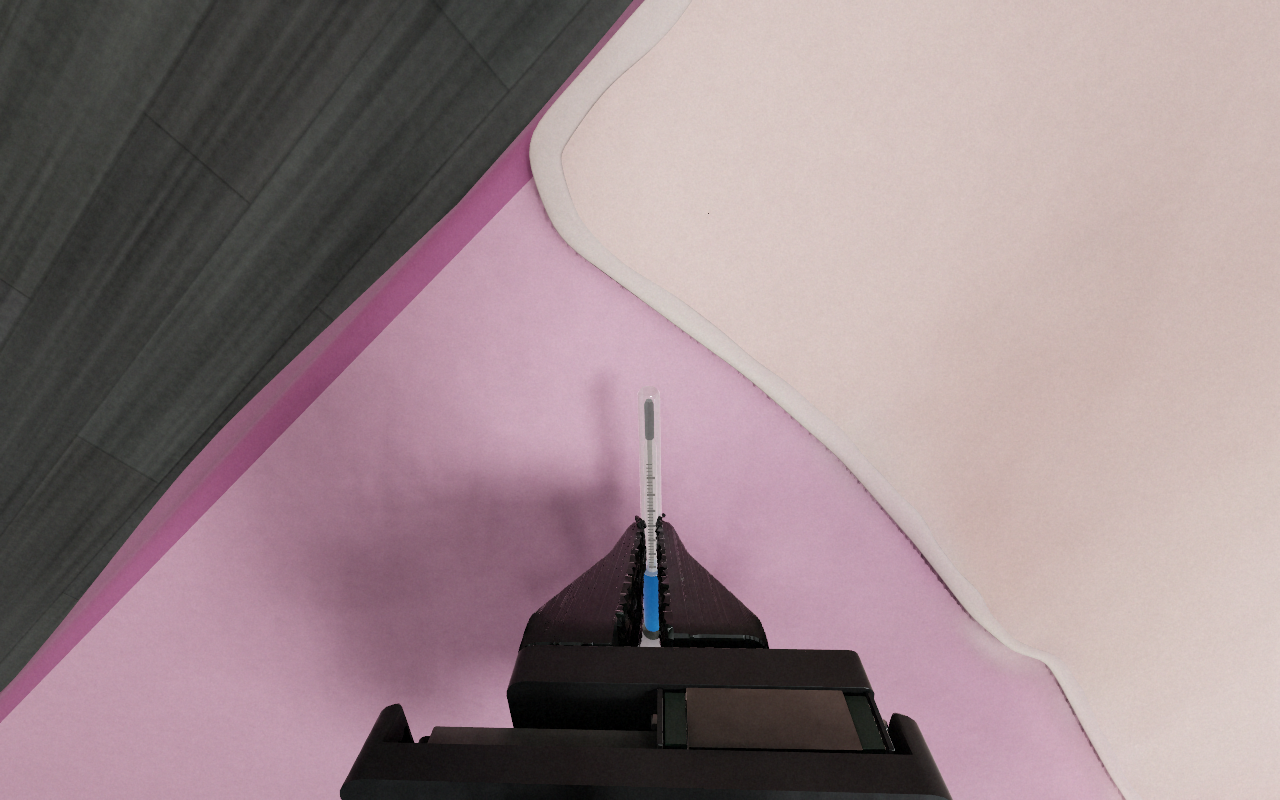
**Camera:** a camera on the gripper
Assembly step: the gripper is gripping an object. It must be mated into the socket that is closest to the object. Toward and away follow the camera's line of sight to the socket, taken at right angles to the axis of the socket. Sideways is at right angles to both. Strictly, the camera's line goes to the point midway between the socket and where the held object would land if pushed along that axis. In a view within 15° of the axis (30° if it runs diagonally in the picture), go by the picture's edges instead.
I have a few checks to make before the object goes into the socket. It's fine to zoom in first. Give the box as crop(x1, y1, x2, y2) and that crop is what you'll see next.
crop(610, 570, 710, 670)
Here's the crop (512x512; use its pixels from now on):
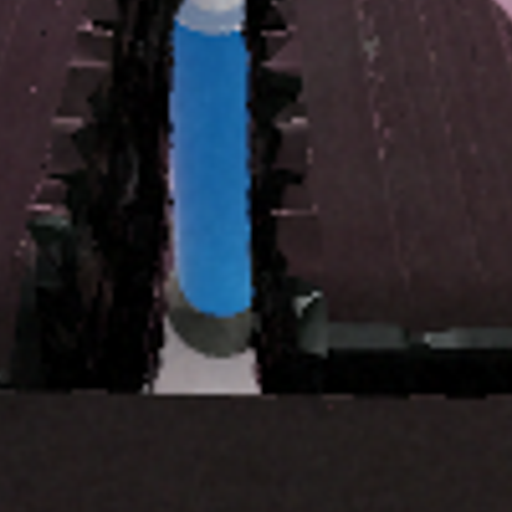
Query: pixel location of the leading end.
(221, 277)
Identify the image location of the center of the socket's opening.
(216, 301)
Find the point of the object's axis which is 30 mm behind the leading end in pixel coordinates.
(217, 71)
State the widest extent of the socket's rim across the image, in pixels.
114 px
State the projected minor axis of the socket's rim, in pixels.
103 px
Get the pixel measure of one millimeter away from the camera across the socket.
11.4
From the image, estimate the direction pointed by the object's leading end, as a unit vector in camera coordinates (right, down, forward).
[0.03, 0.82, 0.58]
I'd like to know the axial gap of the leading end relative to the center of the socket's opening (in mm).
1 mm
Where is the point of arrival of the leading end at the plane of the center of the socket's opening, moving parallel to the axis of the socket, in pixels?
(219, 282)
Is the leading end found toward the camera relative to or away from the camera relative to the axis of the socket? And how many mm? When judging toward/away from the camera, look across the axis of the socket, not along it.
away, 2 mm
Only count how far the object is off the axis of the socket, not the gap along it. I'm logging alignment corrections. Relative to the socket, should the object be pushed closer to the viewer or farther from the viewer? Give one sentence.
It should be pushed closer to the viewer.
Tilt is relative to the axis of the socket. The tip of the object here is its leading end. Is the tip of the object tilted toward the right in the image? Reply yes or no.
yes
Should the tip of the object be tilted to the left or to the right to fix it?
The tip should be tilted to the left.
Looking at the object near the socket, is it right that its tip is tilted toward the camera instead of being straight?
Yes
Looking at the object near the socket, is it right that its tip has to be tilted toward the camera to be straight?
No
